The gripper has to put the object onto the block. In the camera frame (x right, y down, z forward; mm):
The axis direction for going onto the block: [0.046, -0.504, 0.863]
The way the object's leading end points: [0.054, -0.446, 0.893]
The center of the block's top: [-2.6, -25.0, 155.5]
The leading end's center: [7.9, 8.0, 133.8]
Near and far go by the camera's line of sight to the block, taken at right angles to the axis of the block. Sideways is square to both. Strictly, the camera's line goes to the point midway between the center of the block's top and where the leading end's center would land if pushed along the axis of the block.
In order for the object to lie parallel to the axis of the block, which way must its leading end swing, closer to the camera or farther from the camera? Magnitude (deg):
closer, 4°
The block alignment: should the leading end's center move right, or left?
left
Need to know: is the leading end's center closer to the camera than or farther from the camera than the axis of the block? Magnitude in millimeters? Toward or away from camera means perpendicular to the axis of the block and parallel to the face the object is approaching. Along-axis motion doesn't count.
farther, 17 mm
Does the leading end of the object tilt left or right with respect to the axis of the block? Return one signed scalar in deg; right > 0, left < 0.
1
